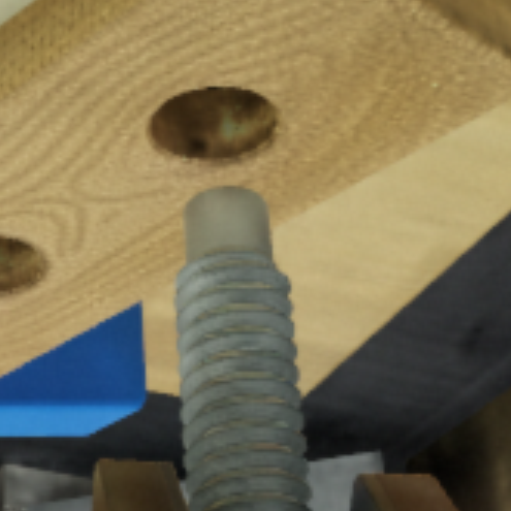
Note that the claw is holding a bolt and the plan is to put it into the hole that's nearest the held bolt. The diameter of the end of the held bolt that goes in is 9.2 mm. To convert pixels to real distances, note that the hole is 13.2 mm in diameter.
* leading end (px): (225, 206)
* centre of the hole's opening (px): (214, 127)
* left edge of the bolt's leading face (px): (182, 210)
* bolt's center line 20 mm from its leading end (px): (239, 383)
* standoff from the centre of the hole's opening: 11 mm
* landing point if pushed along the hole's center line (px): (217, 116)
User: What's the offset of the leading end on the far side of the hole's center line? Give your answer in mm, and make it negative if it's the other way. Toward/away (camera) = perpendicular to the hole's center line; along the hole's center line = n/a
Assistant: -2
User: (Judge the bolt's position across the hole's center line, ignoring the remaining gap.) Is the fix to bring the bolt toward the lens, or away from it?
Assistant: Away from the lens, 2 mm.
